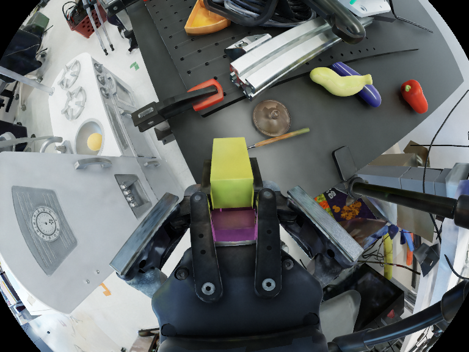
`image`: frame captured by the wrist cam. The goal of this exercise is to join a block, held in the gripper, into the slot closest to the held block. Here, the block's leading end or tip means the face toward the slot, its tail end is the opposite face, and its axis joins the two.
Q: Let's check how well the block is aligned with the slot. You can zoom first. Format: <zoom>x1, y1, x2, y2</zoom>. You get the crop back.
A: <zoom>170, 110, 280, 220</zoom>
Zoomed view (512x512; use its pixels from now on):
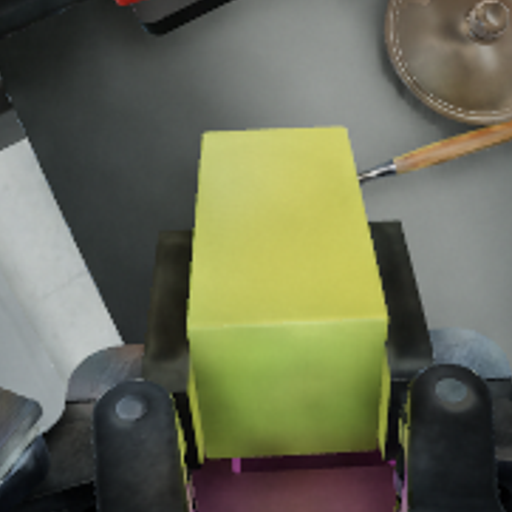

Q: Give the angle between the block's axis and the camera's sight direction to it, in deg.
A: 48.5°

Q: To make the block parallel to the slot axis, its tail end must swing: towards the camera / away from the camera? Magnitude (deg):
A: Away, 4.7°

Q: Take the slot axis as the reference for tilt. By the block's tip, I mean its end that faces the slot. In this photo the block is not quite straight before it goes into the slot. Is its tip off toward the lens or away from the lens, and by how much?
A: Away from the lens, 4.7°

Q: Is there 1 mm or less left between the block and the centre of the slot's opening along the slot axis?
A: No

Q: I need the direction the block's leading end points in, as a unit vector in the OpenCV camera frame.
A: [0.01, 0.77, 0.64]

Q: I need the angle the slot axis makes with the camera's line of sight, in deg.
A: 51.8°

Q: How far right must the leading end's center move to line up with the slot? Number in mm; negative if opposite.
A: 5

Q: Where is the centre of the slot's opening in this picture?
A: (310, 357)

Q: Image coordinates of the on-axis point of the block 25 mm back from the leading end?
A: (280, 230)

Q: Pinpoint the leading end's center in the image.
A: (284, 337)

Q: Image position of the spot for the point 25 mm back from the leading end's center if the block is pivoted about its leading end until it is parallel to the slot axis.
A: (279, 224)

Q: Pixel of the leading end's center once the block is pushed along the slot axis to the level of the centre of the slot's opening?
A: (285, 360)
